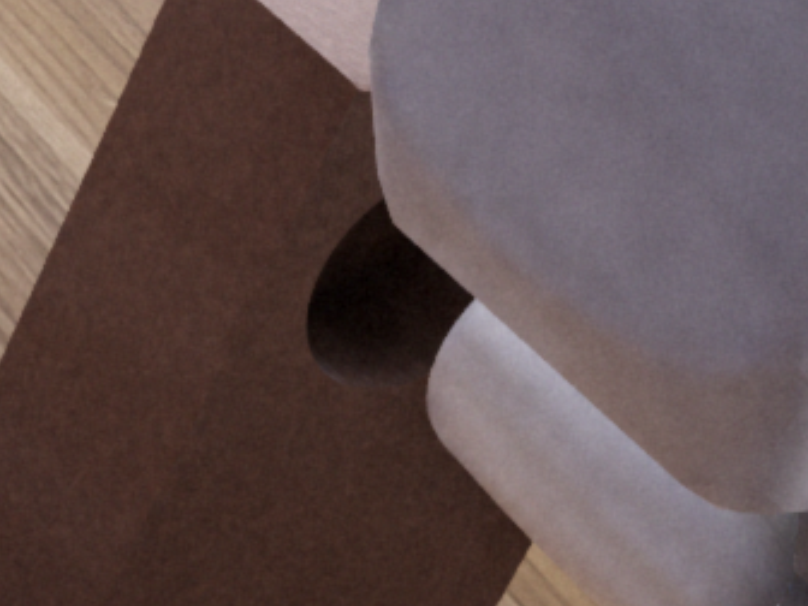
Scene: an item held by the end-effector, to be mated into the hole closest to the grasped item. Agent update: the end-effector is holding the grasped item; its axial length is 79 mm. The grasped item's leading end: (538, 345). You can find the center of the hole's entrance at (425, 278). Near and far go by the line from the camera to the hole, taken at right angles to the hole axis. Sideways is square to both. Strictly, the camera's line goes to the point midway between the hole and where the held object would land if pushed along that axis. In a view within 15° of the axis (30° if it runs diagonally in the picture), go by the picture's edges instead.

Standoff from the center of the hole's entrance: 17.7 mm
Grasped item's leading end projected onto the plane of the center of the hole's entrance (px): (438, 253)
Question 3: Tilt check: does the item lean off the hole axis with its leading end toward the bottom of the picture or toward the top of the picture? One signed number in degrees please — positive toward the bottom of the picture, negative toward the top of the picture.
-0.7
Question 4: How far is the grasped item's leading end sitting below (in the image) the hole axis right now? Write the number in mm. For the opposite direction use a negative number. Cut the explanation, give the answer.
-3.1
